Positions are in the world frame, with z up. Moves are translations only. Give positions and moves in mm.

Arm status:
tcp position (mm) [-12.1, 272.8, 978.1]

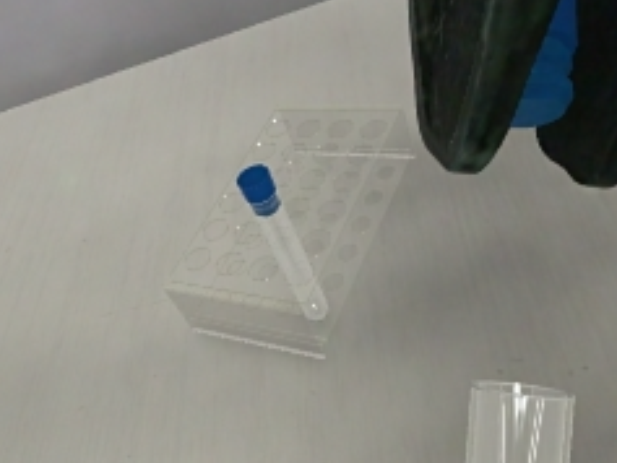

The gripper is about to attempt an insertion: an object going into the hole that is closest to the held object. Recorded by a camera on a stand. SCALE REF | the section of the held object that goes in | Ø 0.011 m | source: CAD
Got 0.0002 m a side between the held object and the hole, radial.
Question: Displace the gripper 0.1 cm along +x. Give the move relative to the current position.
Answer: [1.0, 0.0, 0.0]
